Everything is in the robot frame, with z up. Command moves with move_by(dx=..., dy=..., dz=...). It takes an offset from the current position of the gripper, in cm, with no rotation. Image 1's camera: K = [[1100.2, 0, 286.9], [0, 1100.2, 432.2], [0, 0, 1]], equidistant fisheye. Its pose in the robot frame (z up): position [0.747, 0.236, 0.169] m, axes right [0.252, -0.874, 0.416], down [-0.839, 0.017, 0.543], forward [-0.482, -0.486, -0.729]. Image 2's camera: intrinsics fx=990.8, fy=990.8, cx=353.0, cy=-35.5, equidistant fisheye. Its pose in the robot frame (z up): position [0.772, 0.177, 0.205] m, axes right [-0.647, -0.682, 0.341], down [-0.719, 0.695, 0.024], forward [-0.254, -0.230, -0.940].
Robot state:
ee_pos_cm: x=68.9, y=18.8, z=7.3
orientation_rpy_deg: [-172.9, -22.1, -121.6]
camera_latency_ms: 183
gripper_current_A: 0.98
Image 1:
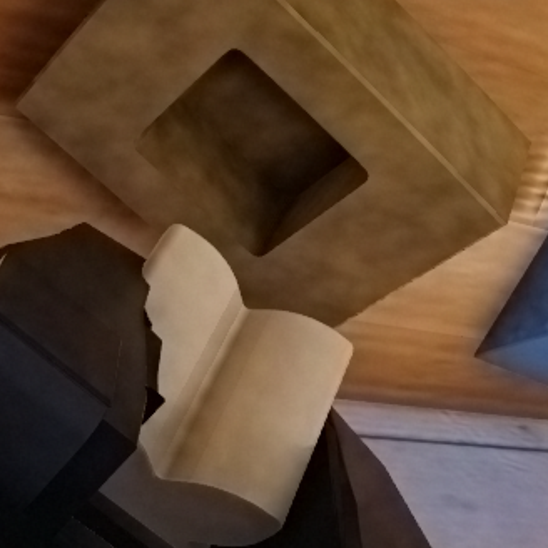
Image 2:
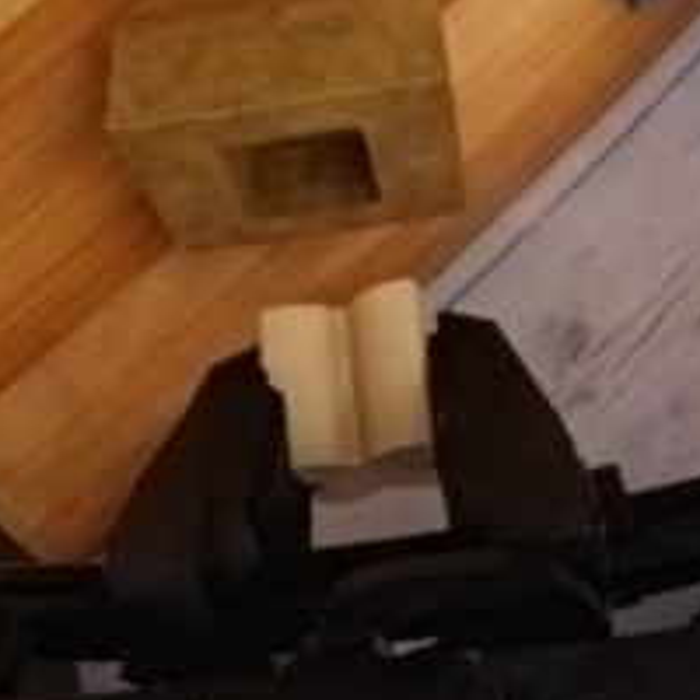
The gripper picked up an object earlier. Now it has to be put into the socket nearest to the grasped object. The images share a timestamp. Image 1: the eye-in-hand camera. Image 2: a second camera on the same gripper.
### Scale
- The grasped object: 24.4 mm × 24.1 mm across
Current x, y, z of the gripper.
x=68.9, y=18.8, z=7.3

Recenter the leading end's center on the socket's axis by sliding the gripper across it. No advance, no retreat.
move_by(dx=0.1, dy=0.7, dz=-0.5)
